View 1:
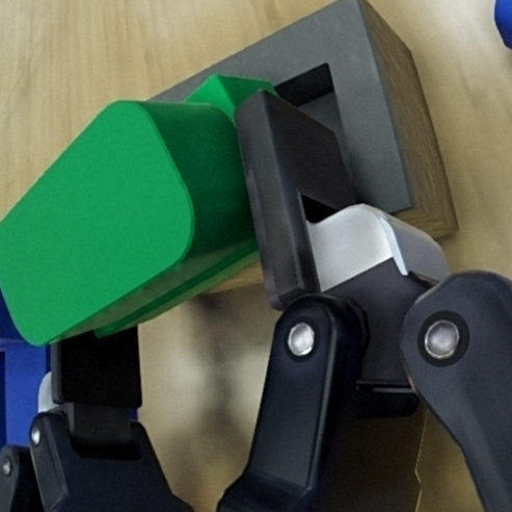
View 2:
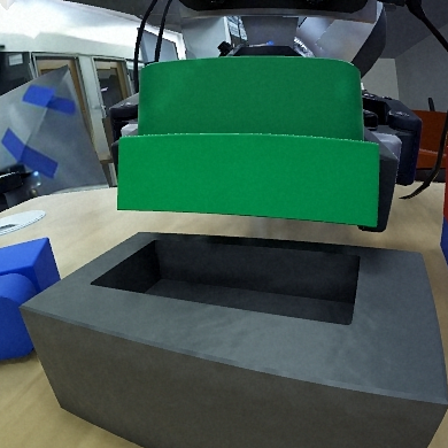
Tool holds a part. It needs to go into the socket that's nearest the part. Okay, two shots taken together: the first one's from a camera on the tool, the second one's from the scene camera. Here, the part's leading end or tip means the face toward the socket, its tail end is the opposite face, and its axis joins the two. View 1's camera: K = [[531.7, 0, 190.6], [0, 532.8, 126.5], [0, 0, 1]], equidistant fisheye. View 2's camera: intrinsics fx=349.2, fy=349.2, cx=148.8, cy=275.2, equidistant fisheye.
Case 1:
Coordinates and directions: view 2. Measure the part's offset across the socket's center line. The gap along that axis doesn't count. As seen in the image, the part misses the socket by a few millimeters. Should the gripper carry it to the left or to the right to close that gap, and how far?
To the left, 6.8 mm
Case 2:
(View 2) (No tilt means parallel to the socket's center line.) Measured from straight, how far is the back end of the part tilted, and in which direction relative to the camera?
16°, away from the camera
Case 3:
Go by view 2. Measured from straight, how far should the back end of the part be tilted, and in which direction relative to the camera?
16°, toward the camera
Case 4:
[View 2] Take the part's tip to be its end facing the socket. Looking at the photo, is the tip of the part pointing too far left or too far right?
It's pointing too far left.
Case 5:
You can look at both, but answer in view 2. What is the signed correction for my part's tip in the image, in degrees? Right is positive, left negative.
8°
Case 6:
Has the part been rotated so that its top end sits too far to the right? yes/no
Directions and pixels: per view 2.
yes
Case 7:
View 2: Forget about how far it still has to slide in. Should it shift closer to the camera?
Yes
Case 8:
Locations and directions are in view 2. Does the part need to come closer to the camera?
Yes.
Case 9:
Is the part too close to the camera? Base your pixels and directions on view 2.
No.
